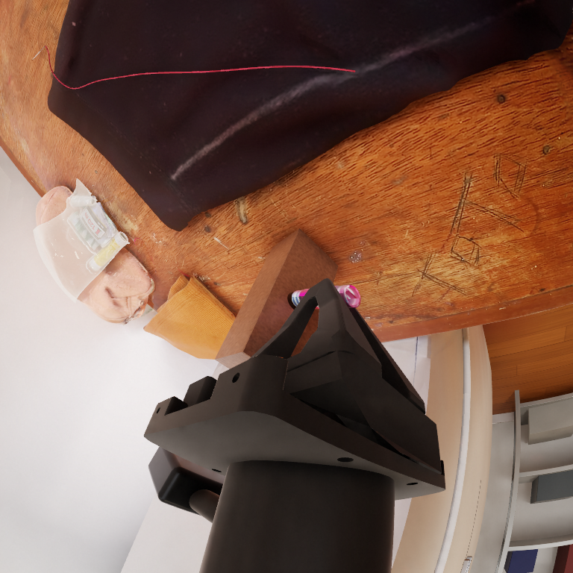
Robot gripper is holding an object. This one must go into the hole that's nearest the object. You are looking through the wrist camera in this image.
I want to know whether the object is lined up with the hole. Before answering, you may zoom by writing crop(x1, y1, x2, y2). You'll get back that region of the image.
crop(250, 240, 350, 340)
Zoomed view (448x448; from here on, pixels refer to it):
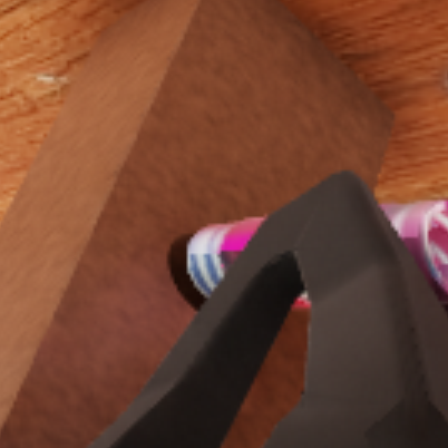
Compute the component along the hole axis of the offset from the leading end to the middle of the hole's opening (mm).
4.1
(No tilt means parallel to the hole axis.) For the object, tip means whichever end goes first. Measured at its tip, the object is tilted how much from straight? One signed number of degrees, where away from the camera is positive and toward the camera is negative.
+16°
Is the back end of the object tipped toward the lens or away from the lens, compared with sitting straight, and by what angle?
Toward the lens, 16°
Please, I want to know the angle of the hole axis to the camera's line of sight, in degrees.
46
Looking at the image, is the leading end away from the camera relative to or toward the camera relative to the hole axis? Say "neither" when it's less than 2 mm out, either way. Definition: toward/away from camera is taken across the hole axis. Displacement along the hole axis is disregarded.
neither
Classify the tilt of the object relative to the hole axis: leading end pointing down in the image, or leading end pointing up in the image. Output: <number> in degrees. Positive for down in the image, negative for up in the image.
-11
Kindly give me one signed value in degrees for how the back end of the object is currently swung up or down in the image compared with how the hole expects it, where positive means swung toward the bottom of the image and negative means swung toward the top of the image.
+11°
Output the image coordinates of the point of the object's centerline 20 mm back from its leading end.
(304, 260)
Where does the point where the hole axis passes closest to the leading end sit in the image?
(226, 268)
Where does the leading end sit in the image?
(222, 265)
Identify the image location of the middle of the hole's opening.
(208, 277)
